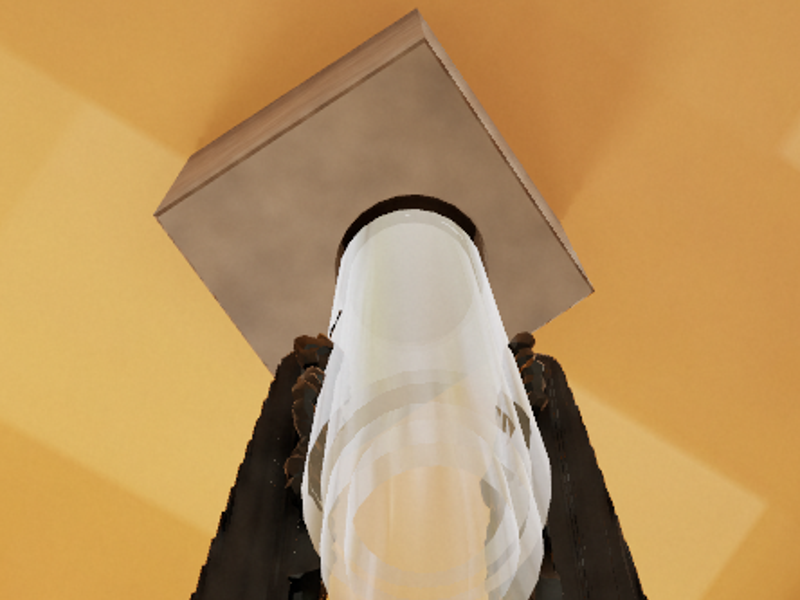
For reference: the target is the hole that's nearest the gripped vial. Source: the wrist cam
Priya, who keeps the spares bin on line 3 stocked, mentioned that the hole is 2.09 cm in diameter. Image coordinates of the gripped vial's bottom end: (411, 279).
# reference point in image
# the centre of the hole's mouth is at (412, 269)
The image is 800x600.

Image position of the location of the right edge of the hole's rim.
(488, 261)
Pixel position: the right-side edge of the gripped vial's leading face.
(483, 271)
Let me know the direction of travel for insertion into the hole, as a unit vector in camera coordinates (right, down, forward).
[-0.13, -0.16, 0.98]
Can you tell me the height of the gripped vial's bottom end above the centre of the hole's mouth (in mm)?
24.5 mm
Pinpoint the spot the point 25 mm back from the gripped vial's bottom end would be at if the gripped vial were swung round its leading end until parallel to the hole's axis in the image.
(417, 354)
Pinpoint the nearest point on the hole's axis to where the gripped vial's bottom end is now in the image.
(417, 329)
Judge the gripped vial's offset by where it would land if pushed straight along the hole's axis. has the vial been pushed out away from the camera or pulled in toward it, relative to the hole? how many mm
pulled in toward the camera, 6.3 mm
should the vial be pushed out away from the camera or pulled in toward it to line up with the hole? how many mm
pushed out away from the camera, 6.3 mm
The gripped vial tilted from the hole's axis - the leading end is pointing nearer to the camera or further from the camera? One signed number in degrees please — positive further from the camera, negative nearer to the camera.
5.2
